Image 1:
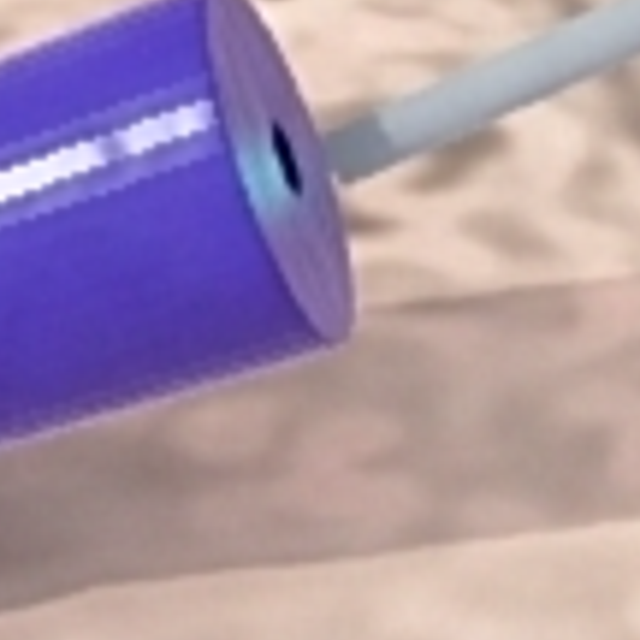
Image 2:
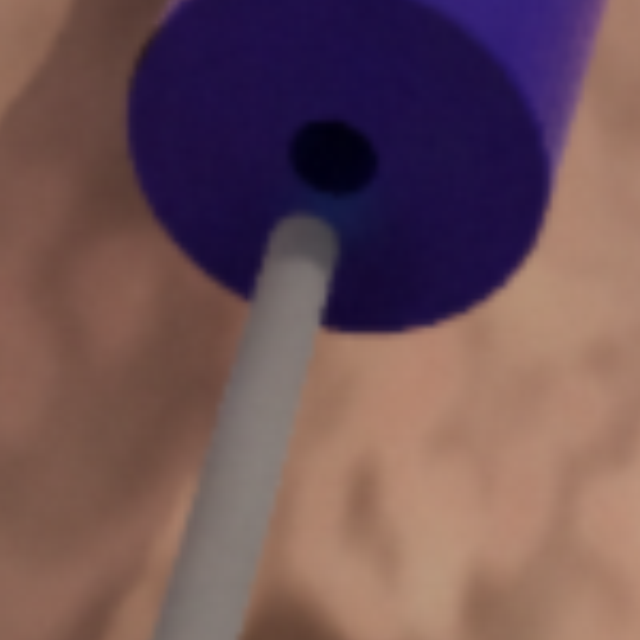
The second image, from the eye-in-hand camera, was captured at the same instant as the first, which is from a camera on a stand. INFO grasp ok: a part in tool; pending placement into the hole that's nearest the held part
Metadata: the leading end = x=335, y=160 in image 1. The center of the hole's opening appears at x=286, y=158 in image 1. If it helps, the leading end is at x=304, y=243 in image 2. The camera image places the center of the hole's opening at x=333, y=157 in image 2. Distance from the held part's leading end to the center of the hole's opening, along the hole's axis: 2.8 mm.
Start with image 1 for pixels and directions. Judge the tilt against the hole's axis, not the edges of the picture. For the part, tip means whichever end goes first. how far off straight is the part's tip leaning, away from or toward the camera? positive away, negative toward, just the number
+5°
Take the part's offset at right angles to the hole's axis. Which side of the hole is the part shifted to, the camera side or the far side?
The far side, 6.2 mm.
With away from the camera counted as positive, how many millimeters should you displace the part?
-6.2 mm
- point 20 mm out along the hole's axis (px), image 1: x=508, y=83
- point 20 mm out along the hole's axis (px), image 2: x=265, y=324
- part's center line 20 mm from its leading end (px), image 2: x=261, y=400
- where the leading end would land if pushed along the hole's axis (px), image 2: x=313, y=221
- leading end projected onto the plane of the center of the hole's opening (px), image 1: x=306, y=170
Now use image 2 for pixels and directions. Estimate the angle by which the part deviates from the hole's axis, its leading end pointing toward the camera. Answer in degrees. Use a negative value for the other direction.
-6
